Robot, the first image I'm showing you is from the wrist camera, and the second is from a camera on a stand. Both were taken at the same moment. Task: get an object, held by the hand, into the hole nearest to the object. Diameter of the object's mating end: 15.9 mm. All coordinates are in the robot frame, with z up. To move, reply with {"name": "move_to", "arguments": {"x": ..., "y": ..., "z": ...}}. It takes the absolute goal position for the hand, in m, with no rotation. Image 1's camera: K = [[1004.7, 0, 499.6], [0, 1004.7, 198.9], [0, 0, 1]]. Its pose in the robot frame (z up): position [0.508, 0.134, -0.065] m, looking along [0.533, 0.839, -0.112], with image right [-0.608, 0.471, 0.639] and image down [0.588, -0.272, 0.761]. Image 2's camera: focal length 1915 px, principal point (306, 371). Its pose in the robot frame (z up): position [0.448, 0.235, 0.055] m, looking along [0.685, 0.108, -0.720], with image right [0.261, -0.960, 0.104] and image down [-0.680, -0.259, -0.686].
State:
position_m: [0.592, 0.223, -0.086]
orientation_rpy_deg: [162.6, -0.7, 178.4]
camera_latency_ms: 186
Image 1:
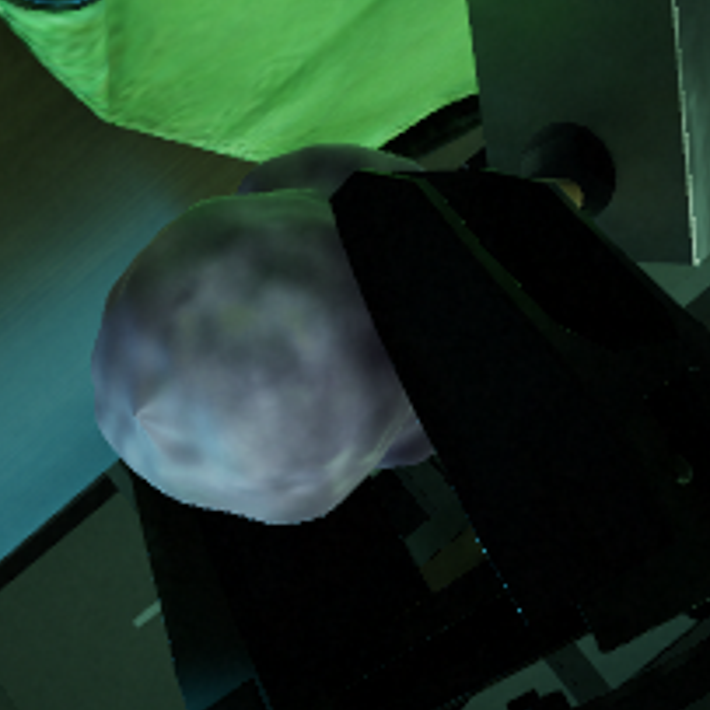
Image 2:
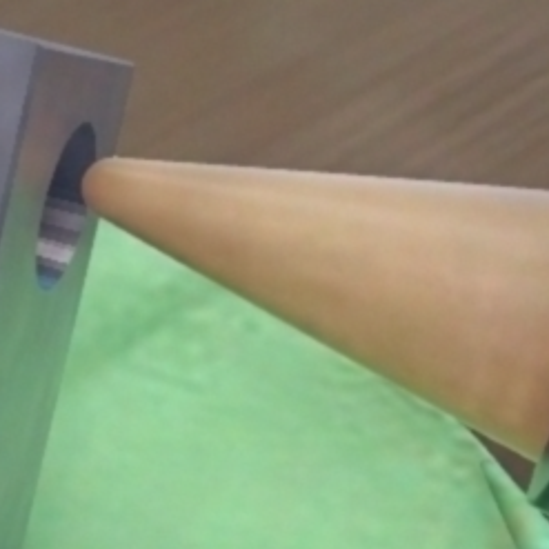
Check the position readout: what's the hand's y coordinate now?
0.223 m
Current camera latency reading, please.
186 ms
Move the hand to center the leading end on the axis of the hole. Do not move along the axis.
{"name": "move_to", "arguments": {"x": 0.591, "y": 0.223, "z": -0.089}}
